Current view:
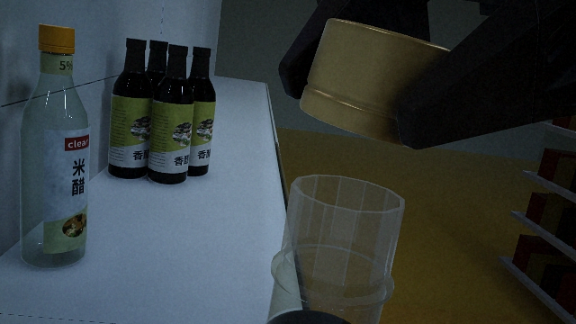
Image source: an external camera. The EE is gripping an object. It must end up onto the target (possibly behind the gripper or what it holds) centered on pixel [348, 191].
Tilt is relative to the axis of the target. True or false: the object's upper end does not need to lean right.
true
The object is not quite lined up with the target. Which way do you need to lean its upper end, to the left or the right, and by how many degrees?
To the left, 7.3°
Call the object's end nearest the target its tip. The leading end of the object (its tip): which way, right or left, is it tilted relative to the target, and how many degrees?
Left, 7.3°
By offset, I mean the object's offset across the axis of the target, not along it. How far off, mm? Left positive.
-1.3 mm
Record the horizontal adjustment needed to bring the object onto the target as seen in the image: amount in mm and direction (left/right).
1.3 mm left
